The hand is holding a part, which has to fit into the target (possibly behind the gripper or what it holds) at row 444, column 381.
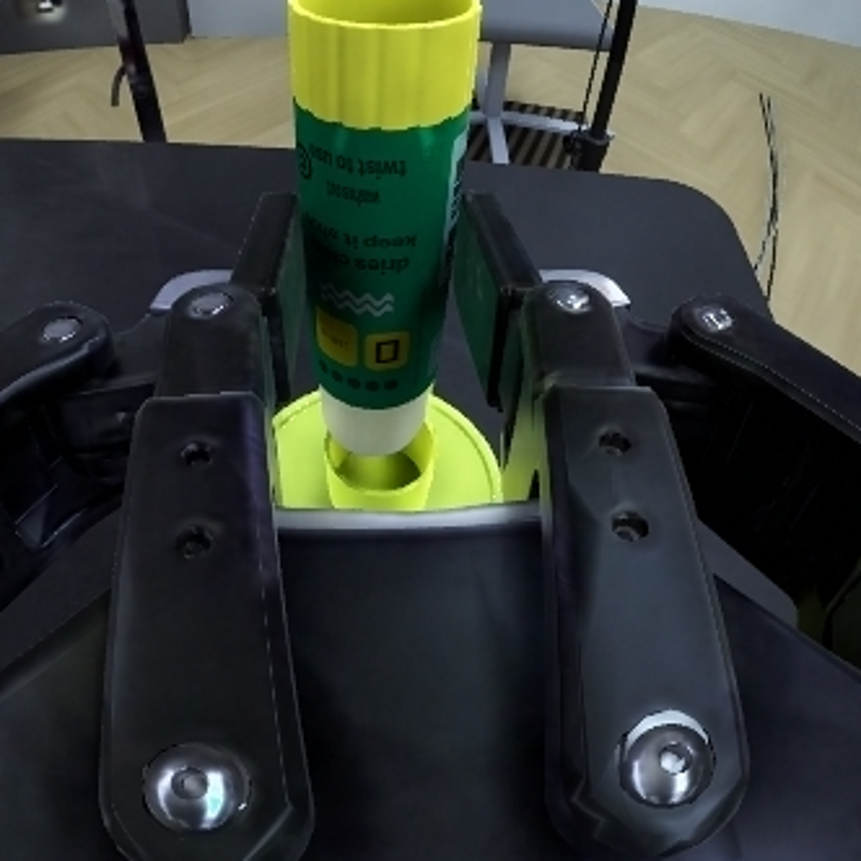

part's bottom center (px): [373, 418]
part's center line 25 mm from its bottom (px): [375, 358]
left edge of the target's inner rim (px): [330, 441]
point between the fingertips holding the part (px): [379, 238]
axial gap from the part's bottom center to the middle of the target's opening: 0.60 cm
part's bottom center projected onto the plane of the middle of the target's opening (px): [372, 429]
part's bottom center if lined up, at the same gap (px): [382, 434]

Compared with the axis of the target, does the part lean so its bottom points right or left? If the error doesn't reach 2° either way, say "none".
none

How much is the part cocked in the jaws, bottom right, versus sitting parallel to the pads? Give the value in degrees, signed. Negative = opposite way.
-1

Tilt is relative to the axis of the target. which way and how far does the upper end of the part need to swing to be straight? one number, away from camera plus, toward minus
-5°

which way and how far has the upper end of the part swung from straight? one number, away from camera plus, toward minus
+5°

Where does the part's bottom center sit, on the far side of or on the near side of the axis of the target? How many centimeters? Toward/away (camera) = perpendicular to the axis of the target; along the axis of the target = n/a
far side, 0.48 cm

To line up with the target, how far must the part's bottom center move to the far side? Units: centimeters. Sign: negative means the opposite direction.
-0.48
